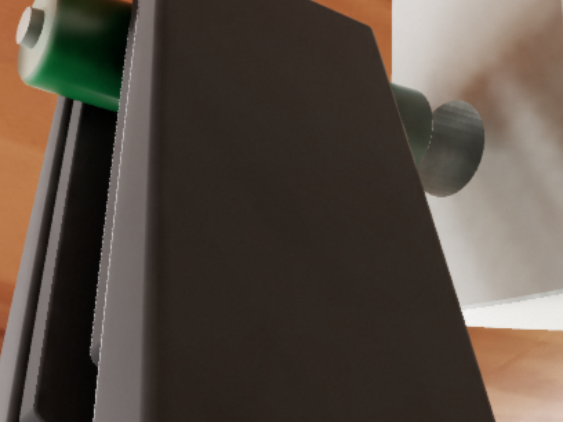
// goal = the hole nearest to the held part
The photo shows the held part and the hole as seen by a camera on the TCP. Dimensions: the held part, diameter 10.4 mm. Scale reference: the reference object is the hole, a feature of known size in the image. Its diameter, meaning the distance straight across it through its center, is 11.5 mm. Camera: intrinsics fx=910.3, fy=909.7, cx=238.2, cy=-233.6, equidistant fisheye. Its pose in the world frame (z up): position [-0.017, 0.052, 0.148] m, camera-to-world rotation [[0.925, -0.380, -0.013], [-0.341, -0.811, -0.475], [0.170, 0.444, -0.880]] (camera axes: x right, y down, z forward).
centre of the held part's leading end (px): (404, 133)
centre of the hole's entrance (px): (447, 148)
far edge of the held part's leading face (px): (377, 127)
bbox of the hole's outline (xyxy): [413, 100, 484, 197]
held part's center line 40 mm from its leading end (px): (68, 40)
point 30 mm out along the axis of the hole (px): (226, 87)
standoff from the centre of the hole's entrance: 0.006 m
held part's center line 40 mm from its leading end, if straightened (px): (74, 33)
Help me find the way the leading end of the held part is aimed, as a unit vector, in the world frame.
[0.63, -0.77, 0.01]
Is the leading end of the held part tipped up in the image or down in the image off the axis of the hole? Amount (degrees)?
up, 1 deg
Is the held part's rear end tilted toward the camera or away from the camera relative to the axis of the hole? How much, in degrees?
away, 1 deg
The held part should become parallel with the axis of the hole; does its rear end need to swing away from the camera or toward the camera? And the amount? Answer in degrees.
toward, 1 deg
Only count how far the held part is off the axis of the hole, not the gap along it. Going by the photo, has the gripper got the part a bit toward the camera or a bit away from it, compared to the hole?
A bit away from the camera, 1 mm.
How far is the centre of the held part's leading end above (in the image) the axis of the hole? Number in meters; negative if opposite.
0.000
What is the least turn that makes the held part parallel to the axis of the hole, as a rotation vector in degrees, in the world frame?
[0, 0, -2]
